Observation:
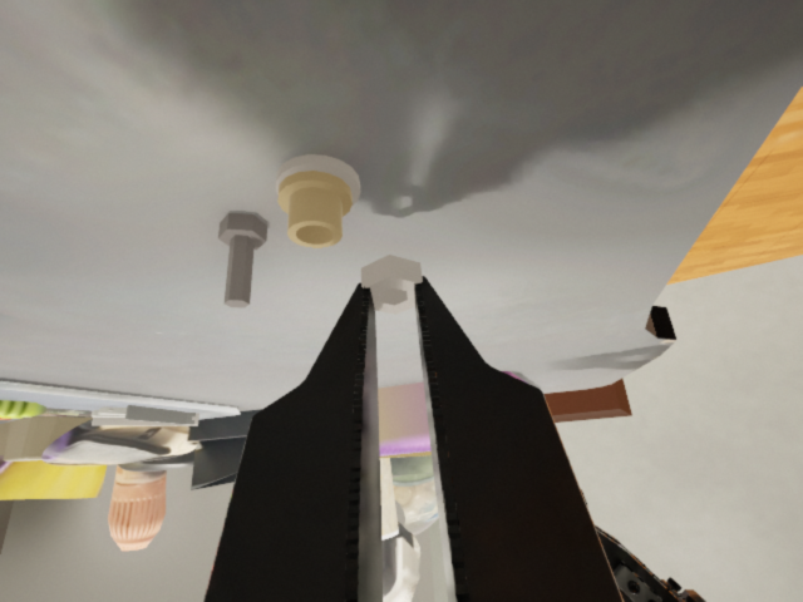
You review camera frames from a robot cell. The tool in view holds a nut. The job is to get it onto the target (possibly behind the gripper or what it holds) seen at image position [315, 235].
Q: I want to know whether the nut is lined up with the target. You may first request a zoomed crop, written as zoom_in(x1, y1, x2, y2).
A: zoom_in(190, 120, 480, 410)
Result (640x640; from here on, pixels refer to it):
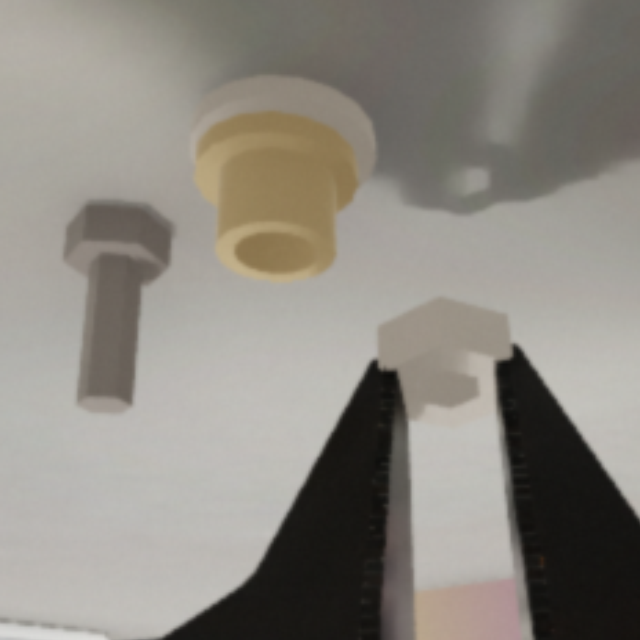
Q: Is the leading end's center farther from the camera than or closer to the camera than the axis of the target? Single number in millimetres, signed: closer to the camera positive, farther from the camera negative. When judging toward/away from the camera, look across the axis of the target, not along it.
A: -5
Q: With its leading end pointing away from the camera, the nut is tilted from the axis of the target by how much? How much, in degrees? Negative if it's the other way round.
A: 12
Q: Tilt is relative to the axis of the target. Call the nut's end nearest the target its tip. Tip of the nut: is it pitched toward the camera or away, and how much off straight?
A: Away, 12°
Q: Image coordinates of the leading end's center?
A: x=445, y=343
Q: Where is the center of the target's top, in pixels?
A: x=276, y=253
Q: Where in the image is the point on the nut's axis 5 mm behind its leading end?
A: x=448, y=389
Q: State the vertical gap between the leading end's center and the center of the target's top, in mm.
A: 6
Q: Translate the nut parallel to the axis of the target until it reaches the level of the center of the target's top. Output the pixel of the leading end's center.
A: x=441, y=281
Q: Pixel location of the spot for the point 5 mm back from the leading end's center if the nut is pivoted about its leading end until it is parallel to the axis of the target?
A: x=448, y=395
